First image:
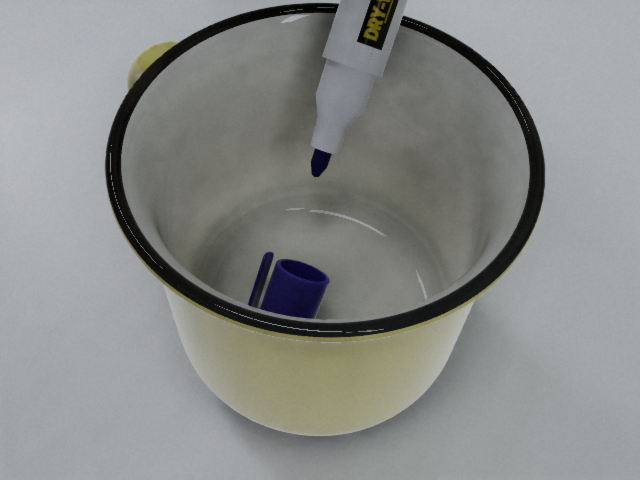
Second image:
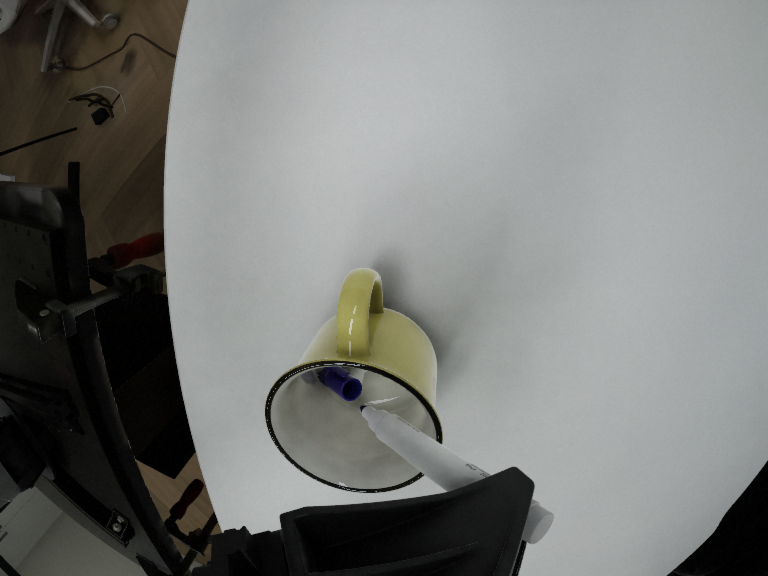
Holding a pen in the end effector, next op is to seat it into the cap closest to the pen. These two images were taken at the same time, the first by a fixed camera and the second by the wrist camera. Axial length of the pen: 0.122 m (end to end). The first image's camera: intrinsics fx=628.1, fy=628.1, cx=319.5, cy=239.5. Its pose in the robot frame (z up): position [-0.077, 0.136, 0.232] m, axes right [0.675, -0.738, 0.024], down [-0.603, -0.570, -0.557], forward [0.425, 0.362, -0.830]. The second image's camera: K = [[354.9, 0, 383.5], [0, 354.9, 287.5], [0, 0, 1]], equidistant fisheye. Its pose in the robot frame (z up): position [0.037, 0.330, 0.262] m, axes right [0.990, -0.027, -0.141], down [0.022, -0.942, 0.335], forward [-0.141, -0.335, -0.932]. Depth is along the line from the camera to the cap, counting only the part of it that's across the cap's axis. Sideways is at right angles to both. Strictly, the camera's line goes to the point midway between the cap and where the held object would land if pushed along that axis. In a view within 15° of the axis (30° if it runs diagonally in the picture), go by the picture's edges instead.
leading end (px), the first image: x=314, y=177
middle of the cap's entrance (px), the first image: x=303, y=270
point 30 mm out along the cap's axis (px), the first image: x=340, y=168
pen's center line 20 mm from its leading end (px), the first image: x=340, y=101
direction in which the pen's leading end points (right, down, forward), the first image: [-0.32, 0.91, 0.28]
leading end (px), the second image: x=361, y=406
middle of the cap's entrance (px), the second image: x=351, y=389
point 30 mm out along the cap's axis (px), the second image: x=377, y=406
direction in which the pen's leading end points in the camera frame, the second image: [-0.53, -0.09, 0.85]
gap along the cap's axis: 27 mm
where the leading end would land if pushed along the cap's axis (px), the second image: x=339, y=391
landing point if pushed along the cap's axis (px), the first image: x=281, y=270

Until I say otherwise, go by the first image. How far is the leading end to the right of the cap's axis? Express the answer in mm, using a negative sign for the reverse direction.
-6

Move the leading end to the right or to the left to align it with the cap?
right

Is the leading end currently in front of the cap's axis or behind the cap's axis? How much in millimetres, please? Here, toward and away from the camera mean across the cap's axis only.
6 mm in front

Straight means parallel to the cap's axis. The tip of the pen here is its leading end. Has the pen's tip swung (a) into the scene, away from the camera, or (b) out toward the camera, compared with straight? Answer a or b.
a

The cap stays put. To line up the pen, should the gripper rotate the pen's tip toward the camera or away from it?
Rotate the tip 2° toward the camera.
